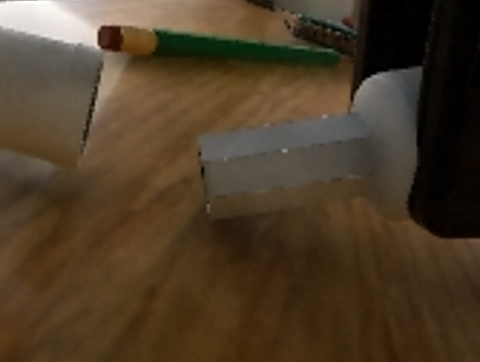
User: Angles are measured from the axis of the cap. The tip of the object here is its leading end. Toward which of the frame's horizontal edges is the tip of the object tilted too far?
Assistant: Toward the bottom edge
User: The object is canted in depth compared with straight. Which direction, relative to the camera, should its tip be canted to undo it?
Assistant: Toward the camera
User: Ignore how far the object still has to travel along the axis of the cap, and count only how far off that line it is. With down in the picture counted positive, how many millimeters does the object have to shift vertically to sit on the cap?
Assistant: -5.9 mm
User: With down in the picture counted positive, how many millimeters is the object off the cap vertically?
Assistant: 5.9 mm
